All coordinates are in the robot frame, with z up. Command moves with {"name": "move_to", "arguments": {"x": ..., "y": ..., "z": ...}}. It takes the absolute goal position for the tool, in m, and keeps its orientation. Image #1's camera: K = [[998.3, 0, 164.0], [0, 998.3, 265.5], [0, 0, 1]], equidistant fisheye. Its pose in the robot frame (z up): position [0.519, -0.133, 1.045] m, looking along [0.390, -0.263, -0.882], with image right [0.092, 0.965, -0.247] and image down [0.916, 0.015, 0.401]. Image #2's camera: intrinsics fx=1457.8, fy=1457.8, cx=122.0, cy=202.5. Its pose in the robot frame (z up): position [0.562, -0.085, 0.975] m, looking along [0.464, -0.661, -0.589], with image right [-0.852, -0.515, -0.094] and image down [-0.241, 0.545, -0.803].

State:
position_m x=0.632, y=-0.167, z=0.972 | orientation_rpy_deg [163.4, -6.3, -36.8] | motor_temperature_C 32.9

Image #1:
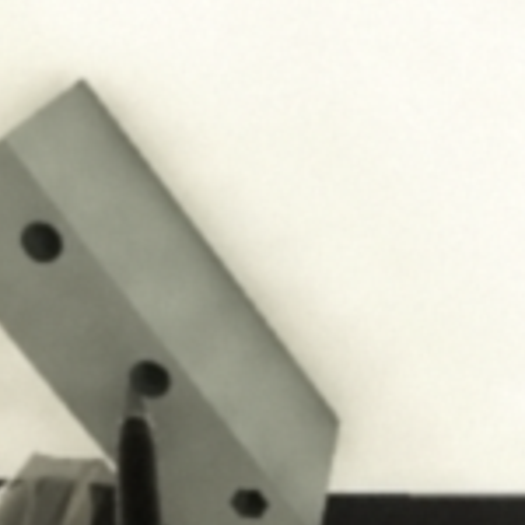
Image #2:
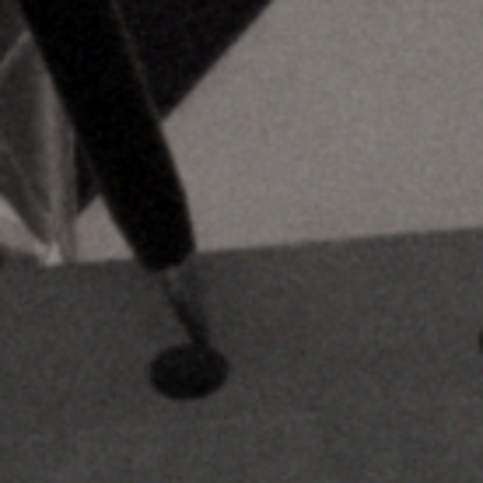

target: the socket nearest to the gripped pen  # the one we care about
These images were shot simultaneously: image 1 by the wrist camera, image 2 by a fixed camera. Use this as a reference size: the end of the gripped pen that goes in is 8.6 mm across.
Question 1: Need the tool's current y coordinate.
-0.167
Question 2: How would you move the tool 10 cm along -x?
{"name": "move_to", "arguments": {"x": 0.532, "y": -0.167, "z": 0.972}}
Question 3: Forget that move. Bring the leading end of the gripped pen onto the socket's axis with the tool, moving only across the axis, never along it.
{"name": "move_to", "arguments": {"x": 0.632, "y": -0.164, "z": 0.972}}
